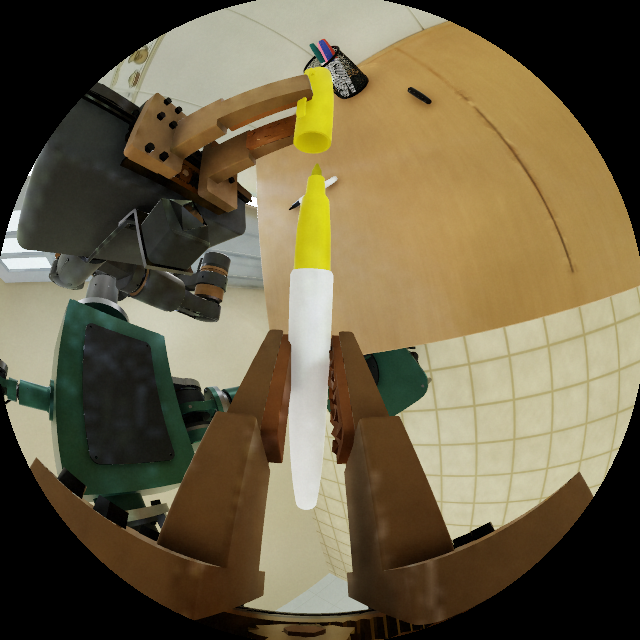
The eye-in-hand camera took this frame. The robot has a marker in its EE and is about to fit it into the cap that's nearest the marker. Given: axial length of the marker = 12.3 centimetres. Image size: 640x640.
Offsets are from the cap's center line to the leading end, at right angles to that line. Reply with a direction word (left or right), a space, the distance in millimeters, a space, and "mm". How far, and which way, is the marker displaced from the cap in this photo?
right 2.2 mm
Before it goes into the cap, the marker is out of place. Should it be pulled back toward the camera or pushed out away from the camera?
Pushed out
